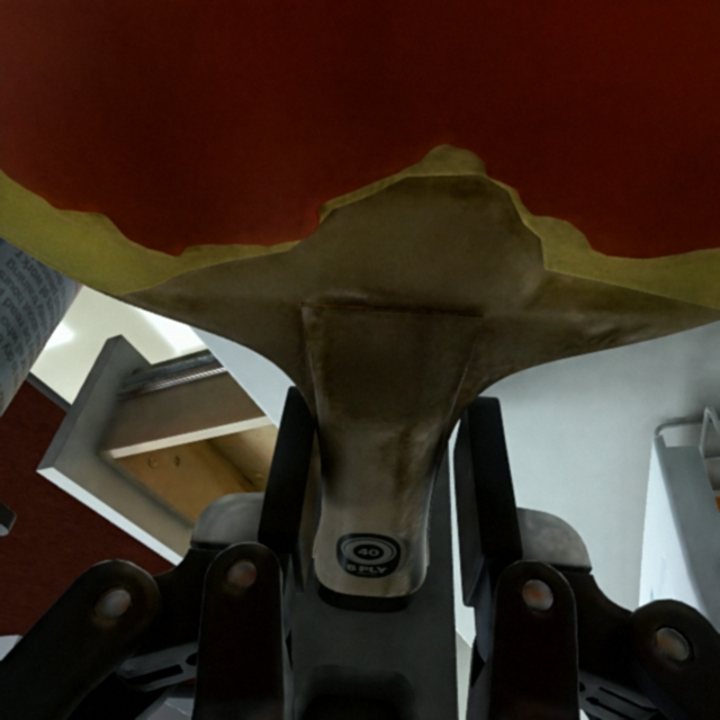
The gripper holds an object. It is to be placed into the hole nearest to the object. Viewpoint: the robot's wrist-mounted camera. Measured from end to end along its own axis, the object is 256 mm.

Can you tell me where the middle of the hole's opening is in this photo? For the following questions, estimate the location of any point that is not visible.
[366, 569]
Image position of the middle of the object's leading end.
[370, 554]
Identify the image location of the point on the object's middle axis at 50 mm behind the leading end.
[382, 466]
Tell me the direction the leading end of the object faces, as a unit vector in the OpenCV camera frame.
[-0.04, 0.65, 0.75]
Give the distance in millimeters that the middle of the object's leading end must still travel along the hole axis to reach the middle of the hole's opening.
20 mm
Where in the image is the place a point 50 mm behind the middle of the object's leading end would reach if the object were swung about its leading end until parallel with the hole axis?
[385, 460]
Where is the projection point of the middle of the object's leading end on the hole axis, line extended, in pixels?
[370, 542]
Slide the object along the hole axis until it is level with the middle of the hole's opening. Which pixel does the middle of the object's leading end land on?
[366, 581]
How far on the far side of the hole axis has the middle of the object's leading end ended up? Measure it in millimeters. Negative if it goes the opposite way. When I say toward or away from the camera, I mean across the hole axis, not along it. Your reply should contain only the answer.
-4
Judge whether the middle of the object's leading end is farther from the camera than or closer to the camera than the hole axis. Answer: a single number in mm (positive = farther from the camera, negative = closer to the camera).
-4
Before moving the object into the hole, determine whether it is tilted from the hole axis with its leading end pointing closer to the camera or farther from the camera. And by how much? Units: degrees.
Farther, 2°
